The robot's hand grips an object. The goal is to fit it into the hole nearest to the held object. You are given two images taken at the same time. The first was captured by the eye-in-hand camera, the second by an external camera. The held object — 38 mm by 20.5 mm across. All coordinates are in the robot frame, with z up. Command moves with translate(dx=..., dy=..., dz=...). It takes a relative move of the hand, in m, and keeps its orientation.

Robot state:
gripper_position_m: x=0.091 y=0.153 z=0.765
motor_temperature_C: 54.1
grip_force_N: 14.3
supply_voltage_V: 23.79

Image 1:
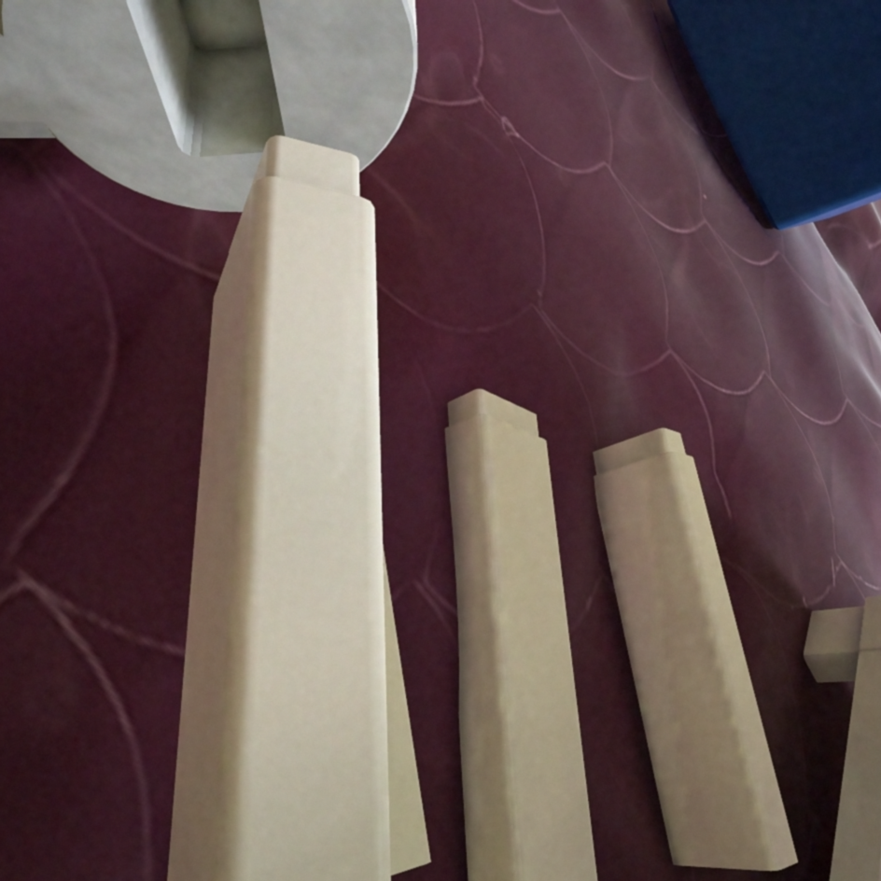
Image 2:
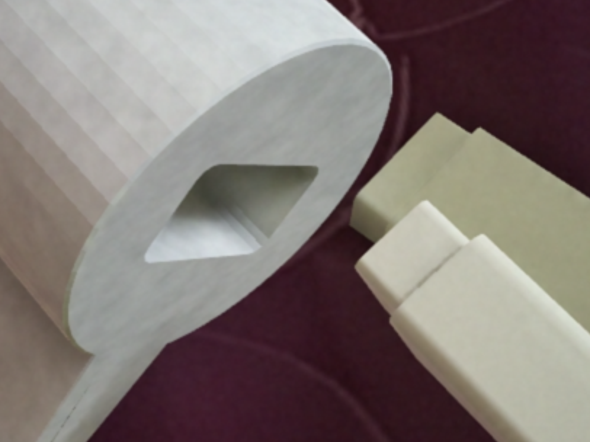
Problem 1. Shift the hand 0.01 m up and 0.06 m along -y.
translate(dx=0.000, dy=-0.060, dz=0.010)
